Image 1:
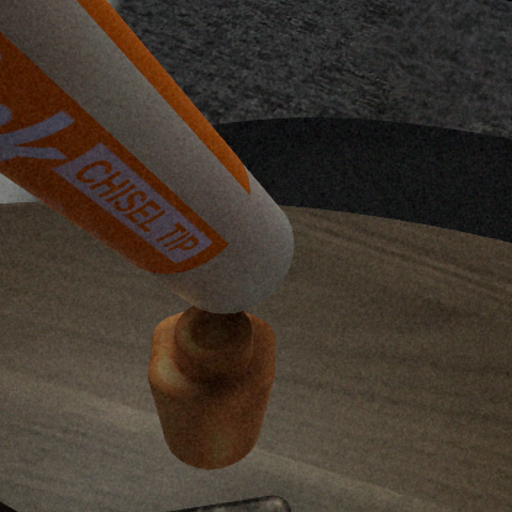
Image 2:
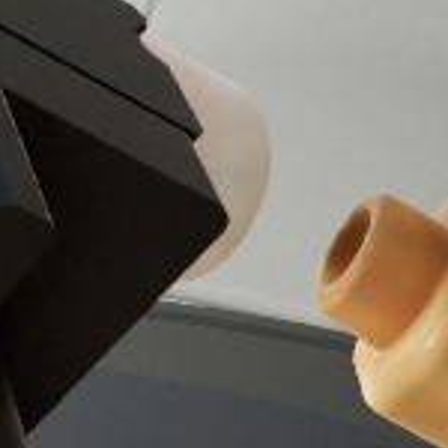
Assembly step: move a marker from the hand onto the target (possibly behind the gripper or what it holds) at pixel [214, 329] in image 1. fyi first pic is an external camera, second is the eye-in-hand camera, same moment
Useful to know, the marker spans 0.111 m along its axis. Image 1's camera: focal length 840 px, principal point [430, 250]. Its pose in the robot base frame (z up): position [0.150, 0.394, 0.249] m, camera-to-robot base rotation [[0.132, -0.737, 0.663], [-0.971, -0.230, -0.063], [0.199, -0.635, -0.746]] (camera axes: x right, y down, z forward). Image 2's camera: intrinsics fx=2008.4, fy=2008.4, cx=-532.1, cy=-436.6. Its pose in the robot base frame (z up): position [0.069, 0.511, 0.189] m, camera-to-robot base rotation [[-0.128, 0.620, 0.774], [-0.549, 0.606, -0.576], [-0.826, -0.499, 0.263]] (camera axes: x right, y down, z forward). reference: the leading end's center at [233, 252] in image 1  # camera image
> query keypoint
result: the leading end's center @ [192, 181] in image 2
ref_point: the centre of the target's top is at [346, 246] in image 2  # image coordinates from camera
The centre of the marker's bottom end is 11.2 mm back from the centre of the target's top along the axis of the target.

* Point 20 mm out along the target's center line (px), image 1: [215, 238]
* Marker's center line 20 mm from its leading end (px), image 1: [164, 190]
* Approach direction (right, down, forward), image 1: [-0.20, 0.64, 0.75]
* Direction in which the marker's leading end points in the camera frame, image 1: [0.18, 0.36, 0.92]
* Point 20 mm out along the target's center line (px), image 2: [116, 103]
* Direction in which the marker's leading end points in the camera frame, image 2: [0.85, 0.47, 0.23]
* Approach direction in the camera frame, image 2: [0.83, 0.50, -0.26]
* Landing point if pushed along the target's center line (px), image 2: [319, 260]
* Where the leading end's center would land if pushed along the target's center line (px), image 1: [231, 301]
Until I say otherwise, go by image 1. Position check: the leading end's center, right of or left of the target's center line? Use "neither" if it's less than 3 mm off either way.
neither
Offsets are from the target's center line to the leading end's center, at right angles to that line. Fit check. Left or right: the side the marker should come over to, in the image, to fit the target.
Left
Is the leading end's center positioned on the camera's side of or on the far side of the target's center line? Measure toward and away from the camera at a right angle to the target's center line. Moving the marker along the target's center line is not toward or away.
Far side
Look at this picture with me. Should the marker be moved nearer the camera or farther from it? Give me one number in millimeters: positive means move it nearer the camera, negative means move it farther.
+4.9 mm
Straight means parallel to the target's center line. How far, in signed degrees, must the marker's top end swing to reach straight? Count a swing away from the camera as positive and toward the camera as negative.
+17°
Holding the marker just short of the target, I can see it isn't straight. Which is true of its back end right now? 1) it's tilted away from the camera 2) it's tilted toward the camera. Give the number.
2
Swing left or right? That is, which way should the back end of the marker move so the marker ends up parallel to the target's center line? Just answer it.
Right
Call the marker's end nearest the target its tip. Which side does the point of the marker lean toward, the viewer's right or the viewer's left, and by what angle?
The viewer's right, 24°
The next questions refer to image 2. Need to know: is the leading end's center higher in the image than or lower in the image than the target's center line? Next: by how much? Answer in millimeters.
2.1 mm lower
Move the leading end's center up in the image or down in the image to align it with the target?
Up
